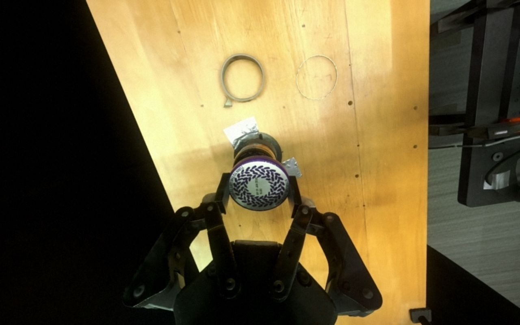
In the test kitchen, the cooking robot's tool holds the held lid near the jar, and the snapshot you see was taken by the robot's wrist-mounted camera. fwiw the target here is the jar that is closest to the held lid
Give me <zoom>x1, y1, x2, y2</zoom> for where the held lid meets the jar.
<zoom>200, 120, 300, 220</zoom>
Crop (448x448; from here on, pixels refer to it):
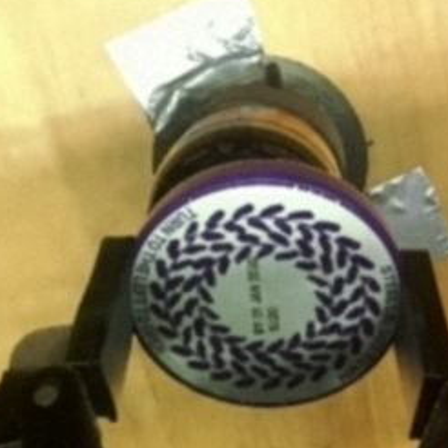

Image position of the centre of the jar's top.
(240, 247)

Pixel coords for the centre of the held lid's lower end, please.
(265, 280)

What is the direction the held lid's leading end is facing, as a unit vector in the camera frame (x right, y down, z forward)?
[0.02, -0.45, 0.89]

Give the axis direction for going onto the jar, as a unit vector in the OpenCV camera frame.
[0.02, -0.23, 0.97]

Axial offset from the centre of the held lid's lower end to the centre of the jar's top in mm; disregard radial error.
41 mm

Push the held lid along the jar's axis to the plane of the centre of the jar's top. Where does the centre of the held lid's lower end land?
(269, 231)

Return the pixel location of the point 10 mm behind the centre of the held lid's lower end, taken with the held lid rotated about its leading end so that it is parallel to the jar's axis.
(264, 295)

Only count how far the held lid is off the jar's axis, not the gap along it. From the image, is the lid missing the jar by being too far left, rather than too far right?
No

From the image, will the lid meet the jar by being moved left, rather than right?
Yes

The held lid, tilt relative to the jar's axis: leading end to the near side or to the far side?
near side

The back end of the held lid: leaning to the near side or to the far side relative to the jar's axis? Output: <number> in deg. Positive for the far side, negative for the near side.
13

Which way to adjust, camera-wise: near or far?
Far.
